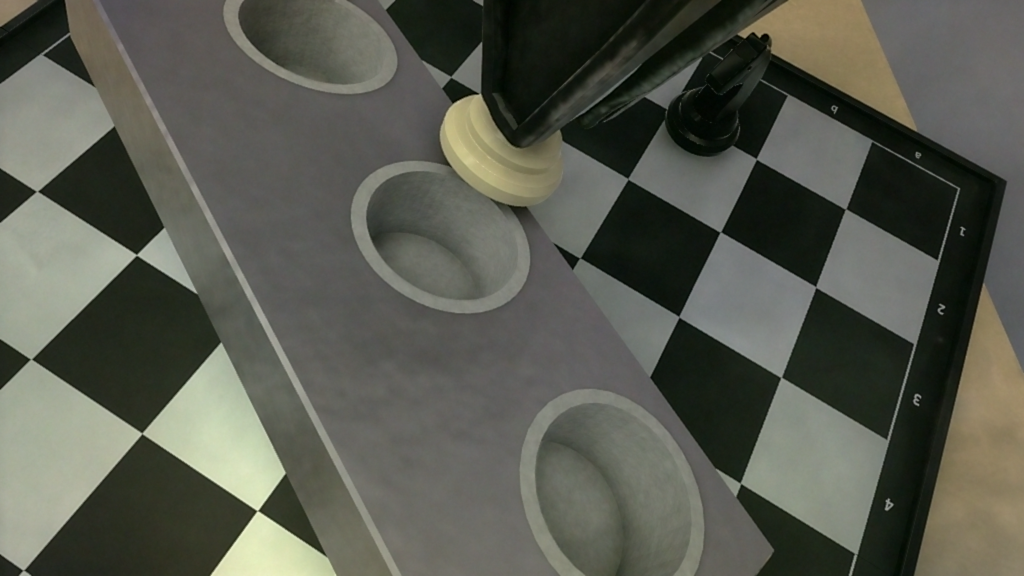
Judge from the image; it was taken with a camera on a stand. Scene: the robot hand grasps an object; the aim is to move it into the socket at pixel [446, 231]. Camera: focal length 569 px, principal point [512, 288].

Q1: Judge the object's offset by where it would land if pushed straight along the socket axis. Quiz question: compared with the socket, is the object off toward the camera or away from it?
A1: Away from it
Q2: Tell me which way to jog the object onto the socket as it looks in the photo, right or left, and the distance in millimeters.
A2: Left, 1.4 millimeters
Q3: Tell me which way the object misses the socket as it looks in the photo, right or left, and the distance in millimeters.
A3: Right, 1.4 millimeters
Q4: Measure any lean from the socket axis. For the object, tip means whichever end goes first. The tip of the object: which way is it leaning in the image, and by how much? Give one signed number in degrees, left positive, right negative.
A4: 2°
